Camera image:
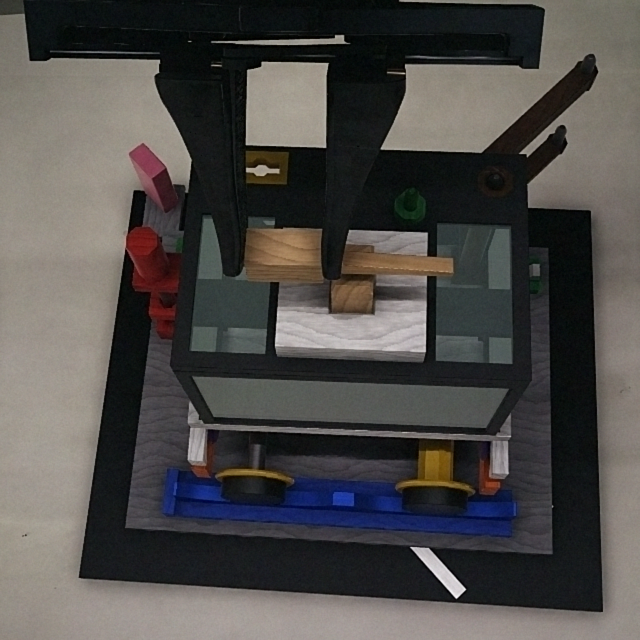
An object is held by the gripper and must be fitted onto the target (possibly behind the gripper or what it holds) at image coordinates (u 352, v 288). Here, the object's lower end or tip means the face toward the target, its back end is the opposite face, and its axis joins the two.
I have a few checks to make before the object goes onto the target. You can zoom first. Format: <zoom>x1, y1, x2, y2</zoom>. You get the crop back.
<zoom>210, 90, 540, 420</zoom>
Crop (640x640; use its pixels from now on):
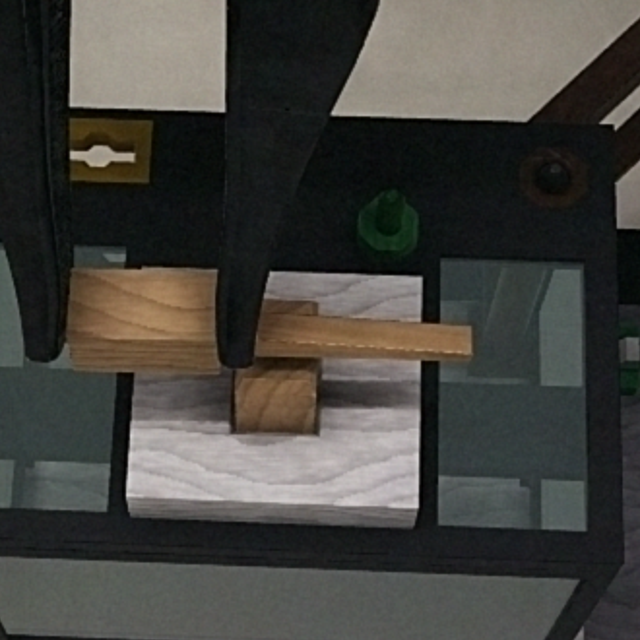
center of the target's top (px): x=276, y=384
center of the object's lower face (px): x=272, y=342
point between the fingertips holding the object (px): x=142, y=340
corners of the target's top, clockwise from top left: x=140, y=264, x=424, y=274, x=420, y=510, x=123, y=498
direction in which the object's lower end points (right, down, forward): [0.02, 0.31, 0.95]
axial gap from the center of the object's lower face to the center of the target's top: 32 mm
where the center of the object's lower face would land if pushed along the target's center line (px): x=272, y=400
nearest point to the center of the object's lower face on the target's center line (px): x=277, y=324

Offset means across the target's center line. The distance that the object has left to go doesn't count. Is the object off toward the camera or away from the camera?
toward the camera

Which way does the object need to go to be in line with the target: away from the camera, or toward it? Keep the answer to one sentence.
It needs to go away from the camera.
